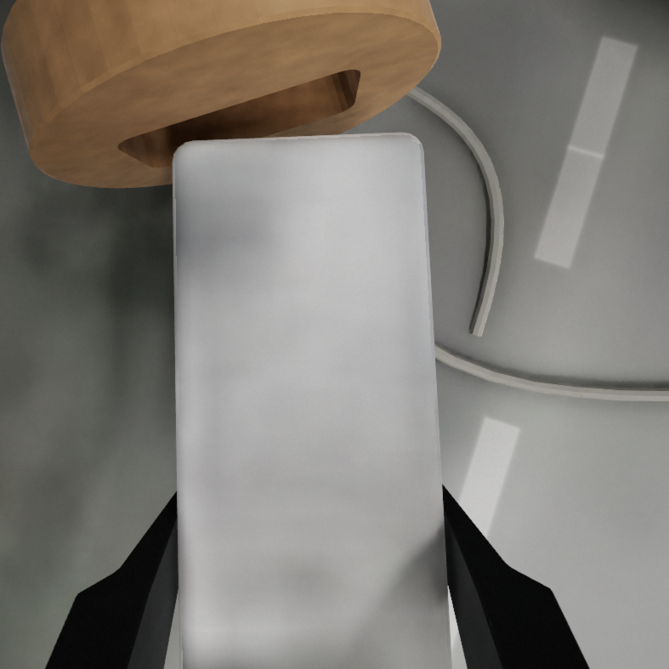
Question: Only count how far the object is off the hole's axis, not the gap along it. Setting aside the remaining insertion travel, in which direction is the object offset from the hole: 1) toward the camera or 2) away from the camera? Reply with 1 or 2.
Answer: 1
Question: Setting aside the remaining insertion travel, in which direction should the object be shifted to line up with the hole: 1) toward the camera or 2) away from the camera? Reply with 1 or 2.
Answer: 2
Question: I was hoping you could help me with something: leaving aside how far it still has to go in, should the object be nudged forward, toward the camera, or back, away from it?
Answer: back
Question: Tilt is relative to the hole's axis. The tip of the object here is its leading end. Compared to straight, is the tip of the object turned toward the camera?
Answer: No
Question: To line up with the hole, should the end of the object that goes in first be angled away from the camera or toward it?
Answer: toward
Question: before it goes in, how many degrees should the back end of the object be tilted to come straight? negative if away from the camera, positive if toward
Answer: -3.1°
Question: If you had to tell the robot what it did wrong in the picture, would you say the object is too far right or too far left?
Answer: I'd say it's too far right.
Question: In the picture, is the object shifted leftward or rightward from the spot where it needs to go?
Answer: It's shifted rightward.
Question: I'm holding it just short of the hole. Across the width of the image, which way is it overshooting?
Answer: To the right.
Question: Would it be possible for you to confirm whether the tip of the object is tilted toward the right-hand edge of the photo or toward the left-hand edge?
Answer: It is tilted toward the right-hand edge.
